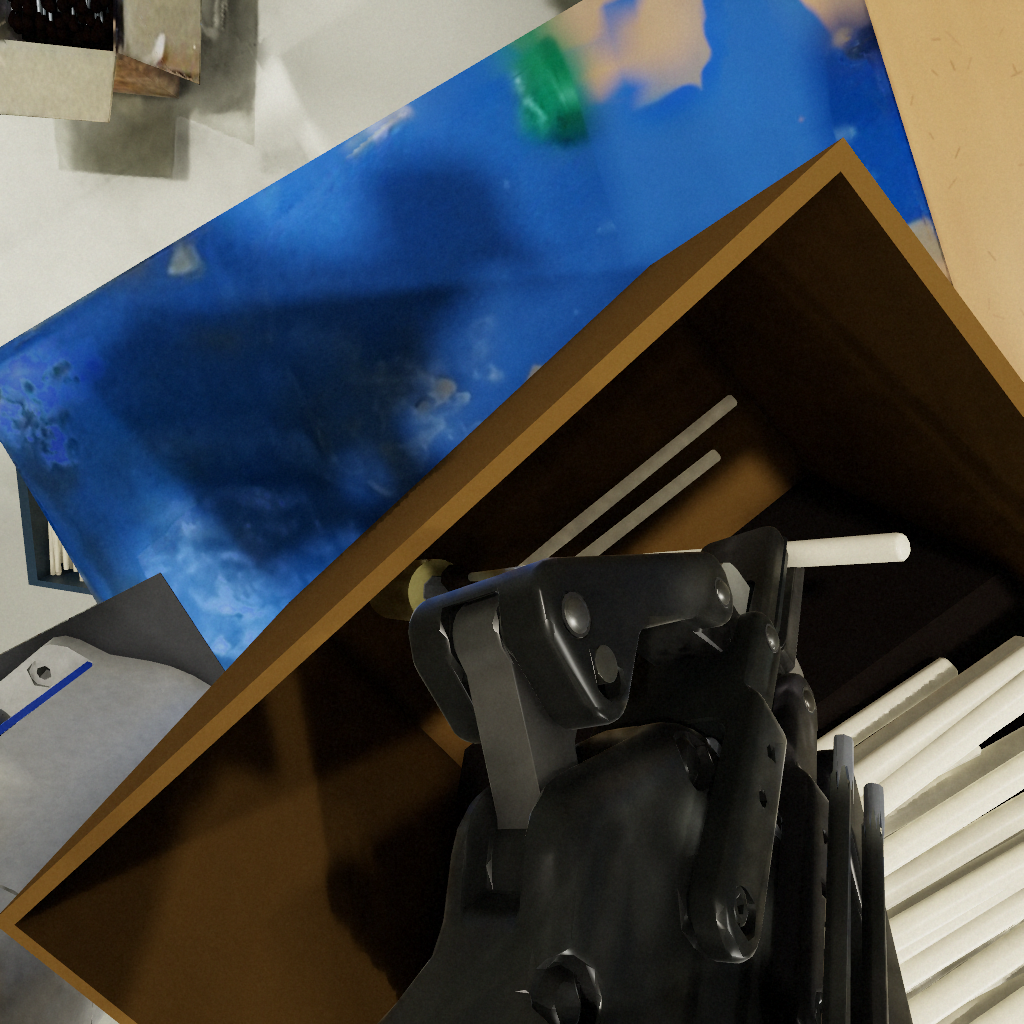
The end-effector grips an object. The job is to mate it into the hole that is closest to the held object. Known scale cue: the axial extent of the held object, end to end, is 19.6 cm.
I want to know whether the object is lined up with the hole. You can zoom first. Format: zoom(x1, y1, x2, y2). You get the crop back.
zoom(400, 510, 520, 630)
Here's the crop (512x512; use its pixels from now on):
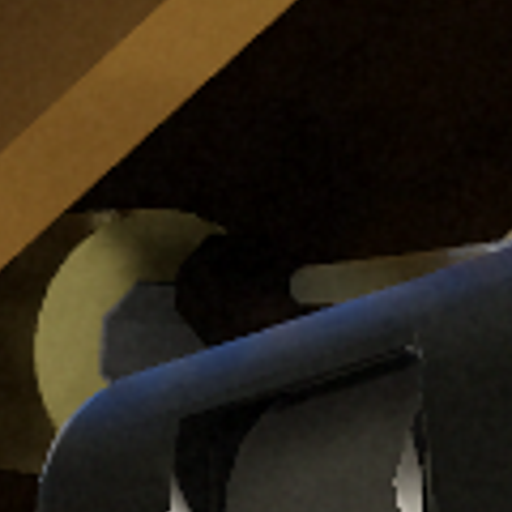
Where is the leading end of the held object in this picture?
[204, 293]
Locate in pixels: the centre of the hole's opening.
[161, 347]
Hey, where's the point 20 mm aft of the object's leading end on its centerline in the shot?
[306, 286]
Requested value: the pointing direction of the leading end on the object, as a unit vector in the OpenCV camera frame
[-0.58, 0.11, 0.81]
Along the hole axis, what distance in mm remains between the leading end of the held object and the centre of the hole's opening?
2.1 mm
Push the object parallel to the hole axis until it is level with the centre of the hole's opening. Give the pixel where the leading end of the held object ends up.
[195, 293]
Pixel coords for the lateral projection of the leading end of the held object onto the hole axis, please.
[170, 347]
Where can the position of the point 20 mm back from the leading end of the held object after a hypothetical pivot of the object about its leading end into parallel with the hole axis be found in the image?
[295, 293]
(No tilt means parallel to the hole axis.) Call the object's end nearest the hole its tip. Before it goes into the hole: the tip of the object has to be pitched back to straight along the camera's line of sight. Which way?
Away from the lens
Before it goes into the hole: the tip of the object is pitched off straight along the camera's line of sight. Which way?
Toward the lens
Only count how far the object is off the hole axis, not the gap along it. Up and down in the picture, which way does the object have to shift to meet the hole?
Down
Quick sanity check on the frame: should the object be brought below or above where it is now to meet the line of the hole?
Below
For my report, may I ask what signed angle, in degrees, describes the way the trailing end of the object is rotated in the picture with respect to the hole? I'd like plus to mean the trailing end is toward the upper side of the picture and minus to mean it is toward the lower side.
+2°
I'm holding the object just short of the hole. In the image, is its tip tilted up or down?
Down
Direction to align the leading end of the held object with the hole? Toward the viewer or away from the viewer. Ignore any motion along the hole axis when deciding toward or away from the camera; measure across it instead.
Toward
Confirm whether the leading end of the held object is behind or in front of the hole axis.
Behind
